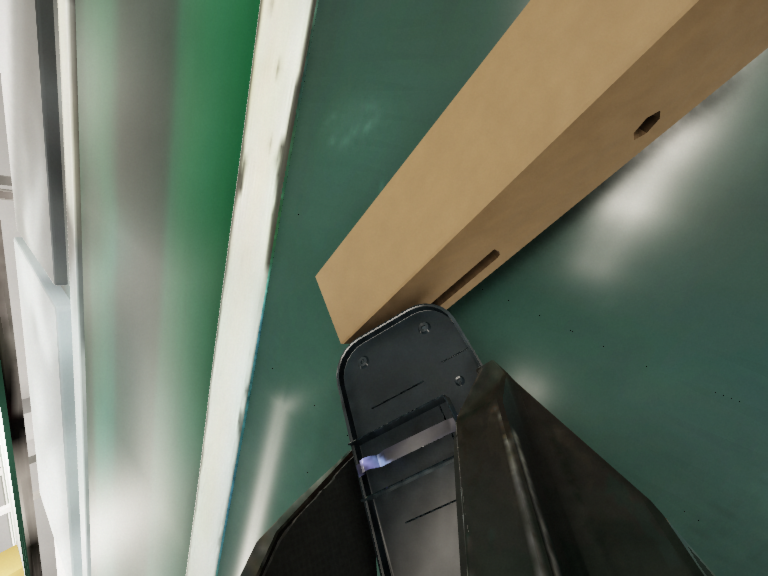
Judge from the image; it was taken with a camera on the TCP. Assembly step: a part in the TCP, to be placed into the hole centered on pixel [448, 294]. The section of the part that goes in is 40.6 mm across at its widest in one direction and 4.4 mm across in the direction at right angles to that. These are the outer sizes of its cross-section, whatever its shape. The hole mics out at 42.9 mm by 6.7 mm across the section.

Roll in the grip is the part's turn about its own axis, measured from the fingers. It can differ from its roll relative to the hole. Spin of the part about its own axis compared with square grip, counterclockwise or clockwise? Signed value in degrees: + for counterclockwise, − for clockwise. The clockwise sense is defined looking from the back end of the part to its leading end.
-15
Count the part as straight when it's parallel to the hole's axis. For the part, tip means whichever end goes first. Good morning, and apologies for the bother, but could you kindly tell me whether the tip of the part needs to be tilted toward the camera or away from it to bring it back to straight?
Toward
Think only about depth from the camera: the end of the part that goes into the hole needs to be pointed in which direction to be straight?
Toward the camera
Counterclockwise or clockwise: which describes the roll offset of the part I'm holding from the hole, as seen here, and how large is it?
Clockwise, 24°.
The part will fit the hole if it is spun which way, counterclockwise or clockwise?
counterclockwise
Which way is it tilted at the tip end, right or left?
right
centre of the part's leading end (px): (384, 325)
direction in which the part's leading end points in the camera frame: [-0.31, -0.71, 0.63]
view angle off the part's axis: 58 deg
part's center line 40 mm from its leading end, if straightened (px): (448, 457)
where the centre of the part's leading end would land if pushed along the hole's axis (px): (382, 320)
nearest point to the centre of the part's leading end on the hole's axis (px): (450, 298)
